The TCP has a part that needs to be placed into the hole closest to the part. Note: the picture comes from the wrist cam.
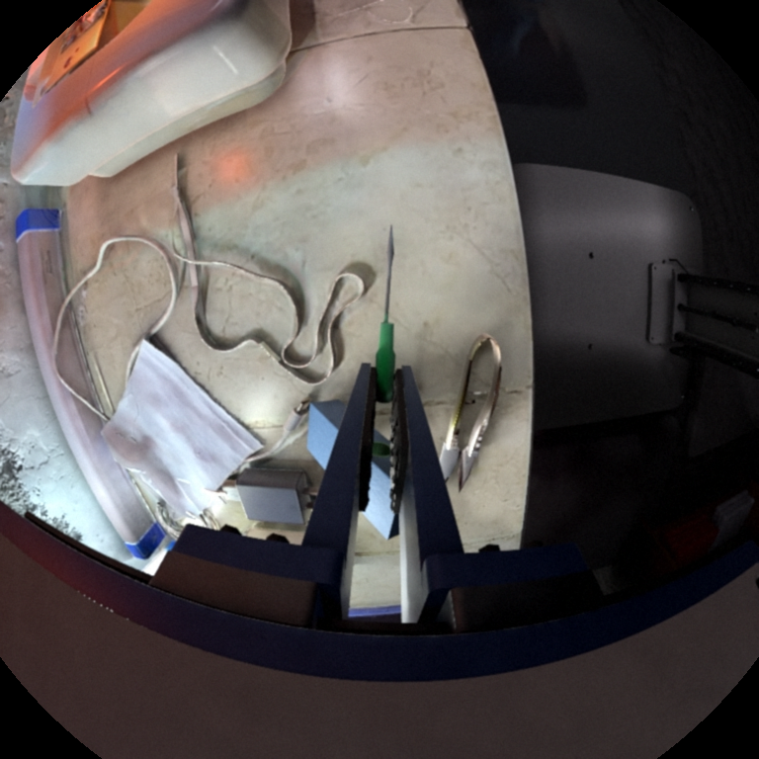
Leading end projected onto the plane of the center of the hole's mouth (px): [373, 455]
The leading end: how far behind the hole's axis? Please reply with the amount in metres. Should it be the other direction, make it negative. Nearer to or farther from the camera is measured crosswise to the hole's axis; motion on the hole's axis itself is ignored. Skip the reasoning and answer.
-0.0058
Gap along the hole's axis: 0.0260 m
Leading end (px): [383, 400]
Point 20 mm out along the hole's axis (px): [387, 409]
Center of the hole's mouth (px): [379, 449]
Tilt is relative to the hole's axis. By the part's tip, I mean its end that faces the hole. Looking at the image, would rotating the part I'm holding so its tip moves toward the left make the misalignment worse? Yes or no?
No
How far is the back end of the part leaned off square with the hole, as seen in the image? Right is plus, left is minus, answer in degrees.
-6.6°
